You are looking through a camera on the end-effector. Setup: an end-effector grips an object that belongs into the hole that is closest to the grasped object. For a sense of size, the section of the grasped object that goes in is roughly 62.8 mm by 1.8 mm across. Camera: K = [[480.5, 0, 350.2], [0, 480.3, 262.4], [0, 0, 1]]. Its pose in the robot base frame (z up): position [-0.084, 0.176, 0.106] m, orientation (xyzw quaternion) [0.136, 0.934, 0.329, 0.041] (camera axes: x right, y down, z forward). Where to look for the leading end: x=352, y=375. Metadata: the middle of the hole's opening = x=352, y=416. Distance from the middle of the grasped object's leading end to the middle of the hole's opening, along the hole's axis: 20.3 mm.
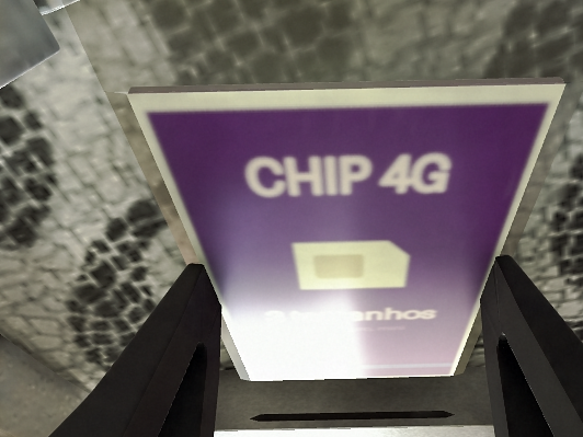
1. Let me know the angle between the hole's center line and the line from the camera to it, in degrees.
34
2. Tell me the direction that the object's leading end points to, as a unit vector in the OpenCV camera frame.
[0.01, 0.60, 0.80]
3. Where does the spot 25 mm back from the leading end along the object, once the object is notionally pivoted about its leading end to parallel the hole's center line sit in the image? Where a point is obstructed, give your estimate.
x=350, y=312
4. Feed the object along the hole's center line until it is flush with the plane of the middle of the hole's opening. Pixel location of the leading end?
x=353, y=416
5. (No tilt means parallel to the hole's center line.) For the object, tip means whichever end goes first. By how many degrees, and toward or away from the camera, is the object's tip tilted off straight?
14 degrees, away from the camera.
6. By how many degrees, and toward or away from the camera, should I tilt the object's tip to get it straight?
14 degrees, toward the camera.
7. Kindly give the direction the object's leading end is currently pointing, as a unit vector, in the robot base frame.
[0.26, 0.93, -0.25]
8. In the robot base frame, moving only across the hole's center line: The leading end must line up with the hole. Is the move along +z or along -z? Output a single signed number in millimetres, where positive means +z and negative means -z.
-0.3
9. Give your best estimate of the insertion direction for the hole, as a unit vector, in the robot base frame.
[0.26, 0.96, 0.00]
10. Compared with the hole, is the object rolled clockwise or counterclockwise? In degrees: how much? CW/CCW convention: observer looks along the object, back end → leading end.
1° counterclockwise
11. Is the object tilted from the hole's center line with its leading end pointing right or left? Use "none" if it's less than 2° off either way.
none
